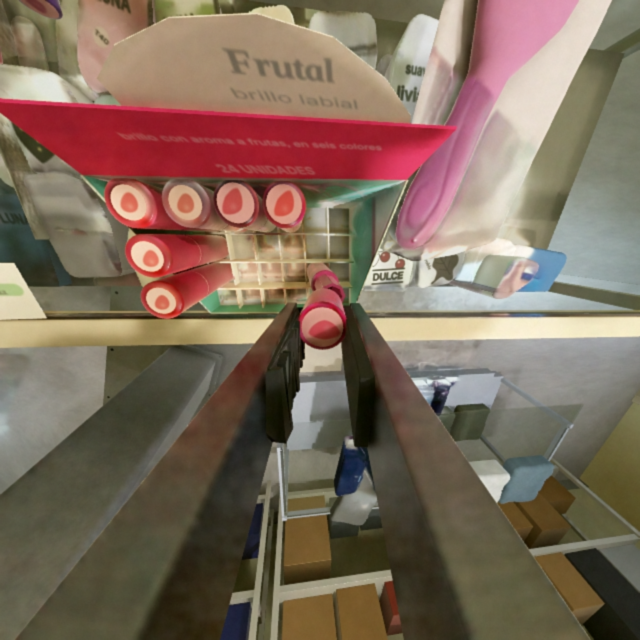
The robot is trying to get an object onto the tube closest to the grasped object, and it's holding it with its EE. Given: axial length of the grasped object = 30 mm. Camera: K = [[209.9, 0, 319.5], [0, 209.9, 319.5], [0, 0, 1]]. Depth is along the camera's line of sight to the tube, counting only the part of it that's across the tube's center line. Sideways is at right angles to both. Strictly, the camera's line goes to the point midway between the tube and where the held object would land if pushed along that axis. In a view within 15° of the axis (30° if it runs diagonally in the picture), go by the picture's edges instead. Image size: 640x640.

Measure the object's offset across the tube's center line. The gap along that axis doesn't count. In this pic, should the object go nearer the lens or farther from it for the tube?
Nearer
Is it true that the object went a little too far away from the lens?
Yes
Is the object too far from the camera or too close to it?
Too far from the camera, by 1.2 mm.
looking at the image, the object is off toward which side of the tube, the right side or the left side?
the left side
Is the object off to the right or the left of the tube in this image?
The left
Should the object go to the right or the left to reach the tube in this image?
The right
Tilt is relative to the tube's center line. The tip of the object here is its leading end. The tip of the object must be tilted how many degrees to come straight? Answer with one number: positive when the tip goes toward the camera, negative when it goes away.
+7°
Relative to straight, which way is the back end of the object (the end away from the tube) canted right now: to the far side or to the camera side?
Camera side
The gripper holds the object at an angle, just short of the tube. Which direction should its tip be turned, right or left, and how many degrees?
Left, 5 degrees
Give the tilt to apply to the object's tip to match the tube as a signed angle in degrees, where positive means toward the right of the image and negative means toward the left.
-5°
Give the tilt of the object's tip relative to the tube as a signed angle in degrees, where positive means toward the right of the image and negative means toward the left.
+5°
